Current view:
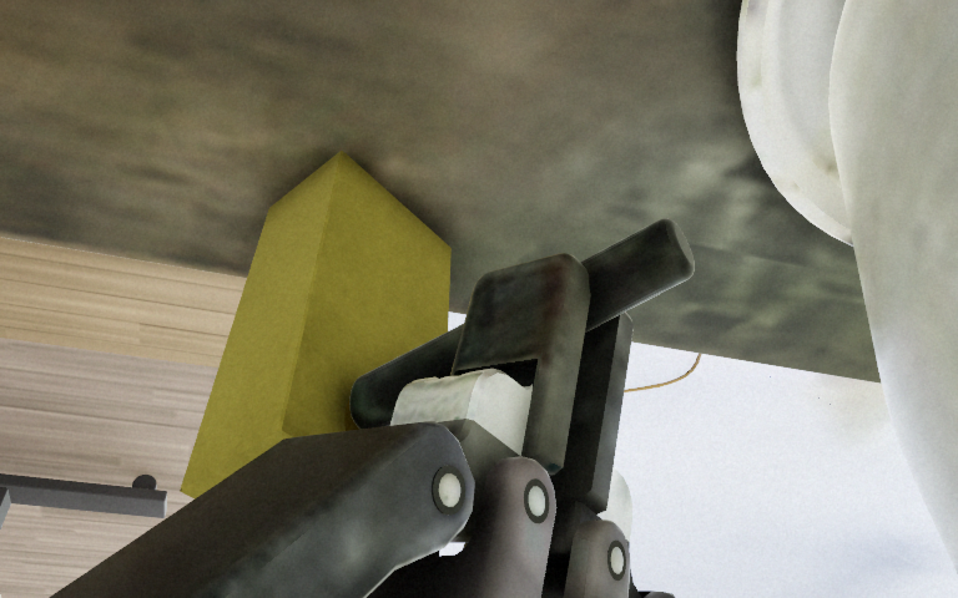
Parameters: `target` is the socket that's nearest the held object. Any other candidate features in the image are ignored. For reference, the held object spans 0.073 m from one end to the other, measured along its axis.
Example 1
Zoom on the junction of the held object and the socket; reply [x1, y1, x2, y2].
[280, 330, 500, 550]
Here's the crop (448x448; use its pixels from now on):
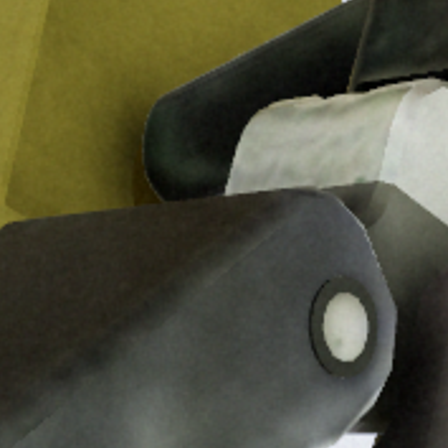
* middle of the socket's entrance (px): (180, 198)
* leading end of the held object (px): (168, 158)
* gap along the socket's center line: 1.1 mm
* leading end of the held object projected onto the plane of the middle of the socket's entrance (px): (160, 163)
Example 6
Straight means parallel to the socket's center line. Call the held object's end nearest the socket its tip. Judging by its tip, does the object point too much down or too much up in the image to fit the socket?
up
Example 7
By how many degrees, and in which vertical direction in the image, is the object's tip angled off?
3° up
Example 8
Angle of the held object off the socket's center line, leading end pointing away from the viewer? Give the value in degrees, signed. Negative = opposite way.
0
